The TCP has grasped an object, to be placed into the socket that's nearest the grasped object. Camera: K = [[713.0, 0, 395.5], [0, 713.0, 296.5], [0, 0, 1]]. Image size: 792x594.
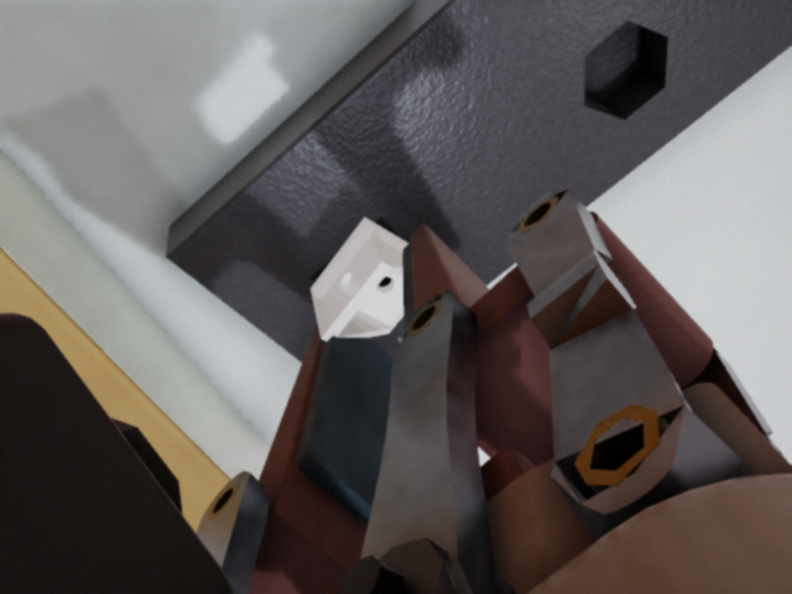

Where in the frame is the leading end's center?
[376, 275]
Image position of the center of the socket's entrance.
[376, 277]
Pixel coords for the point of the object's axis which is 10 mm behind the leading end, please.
[384, 298]
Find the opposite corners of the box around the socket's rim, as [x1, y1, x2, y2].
[310, 216, 440, 331]
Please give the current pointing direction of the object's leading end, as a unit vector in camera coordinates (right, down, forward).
[-0.21, -0.53, 0.82]
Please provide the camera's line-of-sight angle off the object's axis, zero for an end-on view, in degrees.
32.8
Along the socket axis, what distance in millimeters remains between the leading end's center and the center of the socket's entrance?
4.5 mm
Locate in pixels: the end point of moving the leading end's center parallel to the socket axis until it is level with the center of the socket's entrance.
[372, 265]
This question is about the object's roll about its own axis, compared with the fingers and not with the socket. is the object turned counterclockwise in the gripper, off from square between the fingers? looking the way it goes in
yes
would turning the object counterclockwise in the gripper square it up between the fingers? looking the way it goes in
no
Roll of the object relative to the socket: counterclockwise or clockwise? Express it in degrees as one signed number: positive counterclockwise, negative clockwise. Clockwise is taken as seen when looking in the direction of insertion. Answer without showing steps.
13.4
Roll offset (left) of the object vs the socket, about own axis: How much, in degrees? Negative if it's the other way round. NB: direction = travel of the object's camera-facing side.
13.4
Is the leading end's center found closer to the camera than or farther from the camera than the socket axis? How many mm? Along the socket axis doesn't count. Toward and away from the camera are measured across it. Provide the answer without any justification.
3.5 mm closer
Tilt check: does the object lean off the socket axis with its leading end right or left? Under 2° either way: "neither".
neither
